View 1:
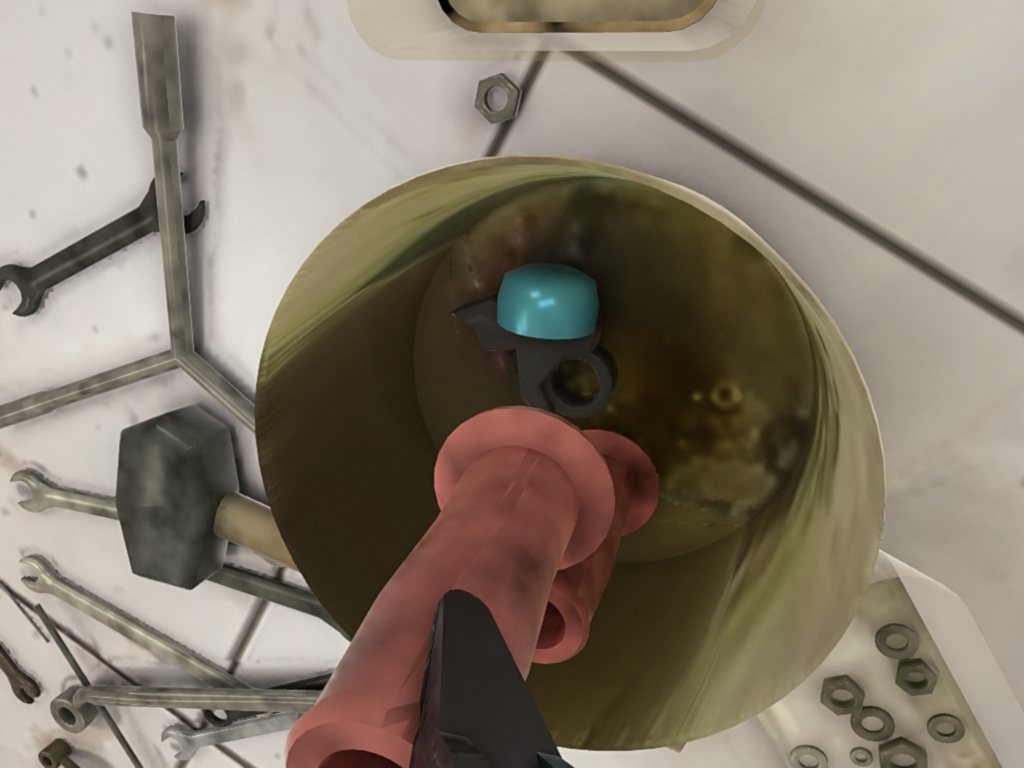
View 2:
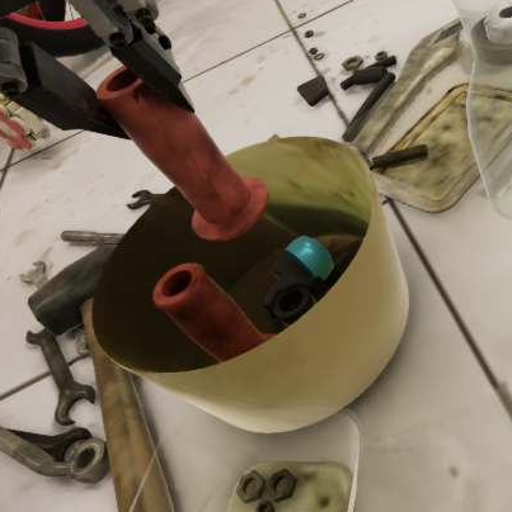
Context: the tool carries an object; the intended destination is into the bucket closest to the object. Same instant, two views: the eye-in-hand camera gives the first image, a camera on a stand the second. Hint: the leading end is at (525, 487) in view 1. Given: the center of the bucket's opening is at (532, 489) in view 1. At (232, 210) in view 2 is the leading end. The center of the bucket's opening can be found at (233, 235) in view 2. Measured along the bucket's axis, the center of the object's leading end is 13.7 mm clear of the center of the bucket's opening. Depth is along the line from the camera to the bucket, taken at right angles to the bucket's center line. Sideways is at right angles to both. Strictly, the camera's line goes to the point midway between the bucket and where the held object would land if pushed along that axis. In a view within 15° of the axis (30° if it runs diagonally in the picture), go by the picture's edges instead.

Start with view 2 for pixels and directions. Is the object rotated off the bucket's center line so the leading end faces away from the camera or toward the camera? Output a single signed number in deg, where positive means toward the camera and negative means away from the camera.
-3
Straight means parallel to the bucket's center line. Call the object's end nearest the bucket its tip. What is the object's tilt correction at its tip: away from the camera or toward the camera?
The tip needs 3° toward the camera.
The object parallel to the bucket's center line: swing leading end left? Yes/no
yes
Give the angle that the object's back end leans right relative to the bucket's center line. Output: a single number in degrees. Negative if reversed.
-2
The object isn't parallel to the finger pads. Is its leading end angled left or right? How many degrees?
0°
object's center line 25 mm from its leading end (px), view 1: (495, 546)
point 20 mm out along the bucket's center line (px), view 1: (507, 527)
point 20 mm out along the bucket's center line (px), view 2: (212, 210)
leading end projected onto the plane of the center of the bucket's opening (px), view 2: (245, 227)
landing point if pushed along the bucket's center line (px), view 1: (541, 463)
